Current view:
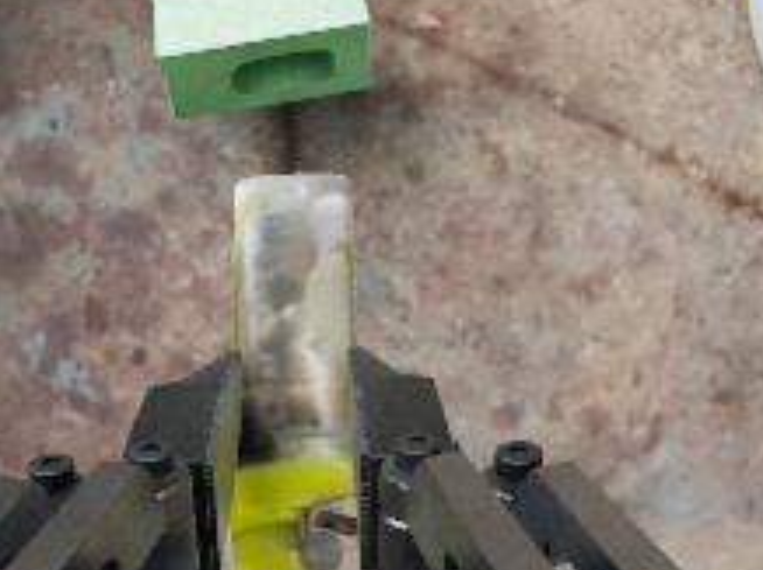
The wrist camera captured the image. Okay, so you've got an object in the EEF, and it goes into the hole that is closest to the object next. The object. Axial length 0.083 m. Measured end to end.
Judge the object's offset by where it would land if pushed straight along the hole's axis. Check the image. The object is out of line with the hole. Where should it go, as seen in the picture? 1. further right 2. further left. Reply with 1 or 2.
1

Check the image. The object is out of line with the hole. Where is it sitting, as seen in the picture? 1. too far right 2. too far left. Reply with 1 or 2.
2

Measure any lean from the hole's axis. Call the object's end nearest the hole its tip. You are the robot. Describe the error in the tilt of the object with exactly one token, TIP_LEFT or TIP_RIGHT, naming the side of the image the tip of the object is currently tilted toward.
TIP_RIGHT

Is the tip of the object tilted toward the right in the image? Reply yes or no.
yes

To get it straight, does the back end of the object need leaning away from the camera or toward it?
Toward the camera
